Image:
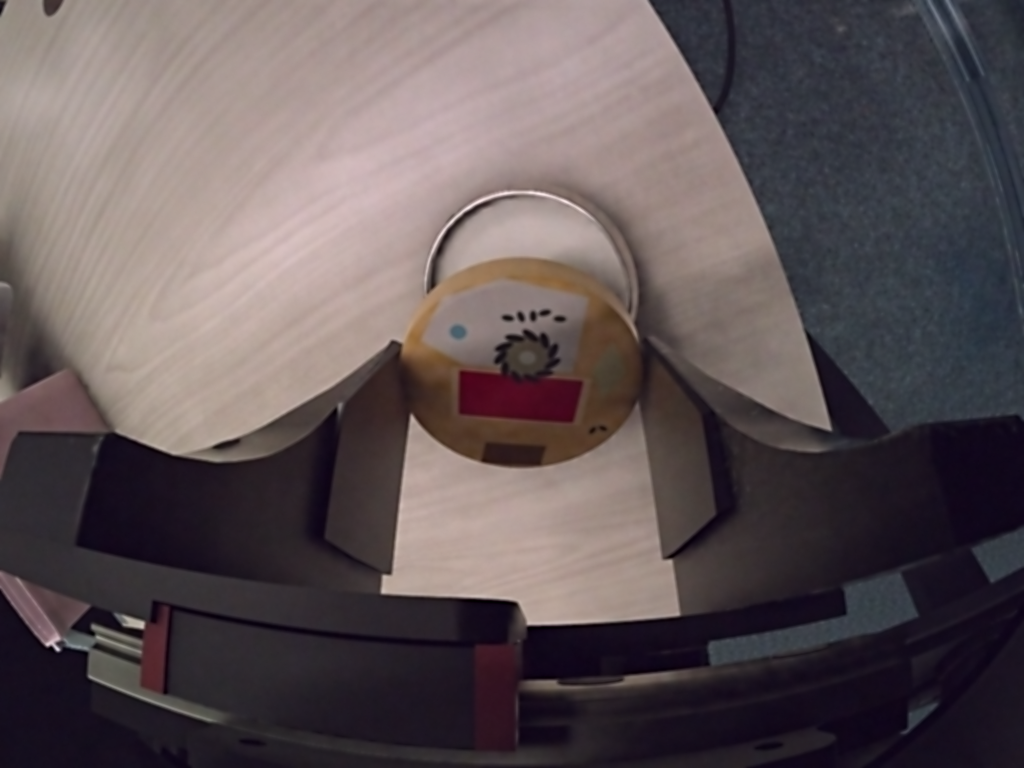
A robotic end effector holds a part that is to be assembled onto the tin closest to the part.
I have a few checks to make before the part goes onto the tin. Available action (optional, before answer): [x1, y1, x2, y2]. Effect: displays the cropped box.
[310, 90, 800, 580]
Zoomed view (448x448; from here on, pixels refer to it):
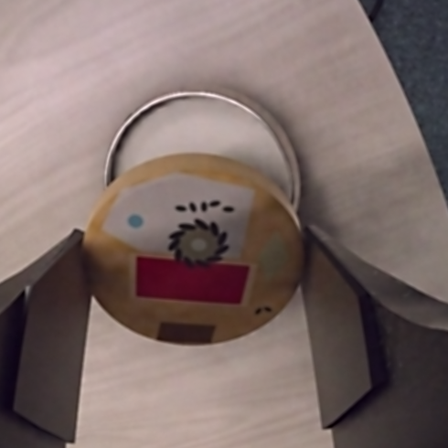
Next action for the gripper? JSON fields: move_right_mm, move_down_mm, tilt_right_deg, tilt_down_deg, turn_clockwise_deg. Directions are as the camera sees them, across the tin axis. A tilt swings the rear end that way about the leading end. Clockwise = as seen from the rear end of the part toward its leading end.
{"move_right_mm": -2.7, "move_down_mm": -17.4, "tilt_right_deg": -13, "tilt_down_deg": -14, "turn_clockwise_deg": 0}
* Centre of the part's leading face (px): (193, 252)
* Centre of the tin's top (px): (194, 190)
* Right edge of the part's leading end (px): (301, 248)
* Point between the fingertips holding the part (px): (192, 224)
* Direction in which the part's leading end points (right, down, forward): [0.02, -0.62, 0.78]
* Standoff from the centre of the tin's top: 12 mm
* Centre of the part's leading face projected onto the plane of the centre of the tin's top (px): (201, 240)
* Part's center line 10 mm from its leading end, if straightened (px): (185, 264)
